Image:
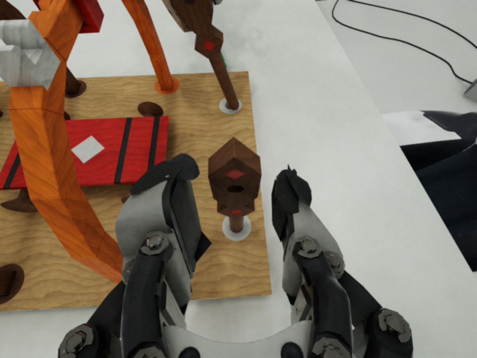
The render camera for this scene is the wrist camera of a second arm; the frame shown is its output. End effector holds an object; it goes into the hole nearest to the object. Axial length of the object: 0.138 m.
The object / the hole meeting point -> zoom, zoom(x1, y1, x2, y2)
zoom(190, 50, 290, 150)
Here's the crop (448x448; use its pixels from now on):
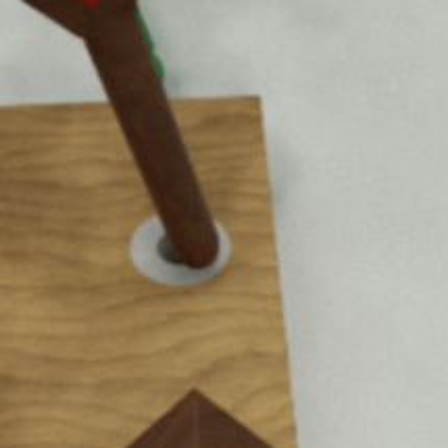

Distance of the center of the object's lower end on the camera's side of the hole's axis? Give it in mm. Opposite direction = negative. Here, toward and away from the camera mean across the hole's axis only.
6.1

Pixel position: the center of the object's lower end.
[201, 255]

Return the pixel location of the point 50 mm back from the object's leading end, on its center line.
[129, 77]

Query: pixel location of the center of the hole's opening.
[180, 247]

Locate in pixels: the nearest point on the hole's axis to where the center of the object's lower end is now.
[179, 236]

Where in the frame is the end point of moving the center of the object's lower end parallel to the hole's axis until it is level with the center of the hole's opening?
[201, 266]

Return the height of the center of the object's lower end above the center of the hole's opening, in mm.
3.4 mm

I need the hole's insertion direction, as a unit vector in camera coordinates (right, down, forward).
[0.00, 0.45, 0.89]

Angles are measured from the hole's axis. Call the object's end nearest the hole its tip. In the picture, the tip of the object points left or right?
right

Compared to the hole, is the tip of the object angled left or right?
Right.
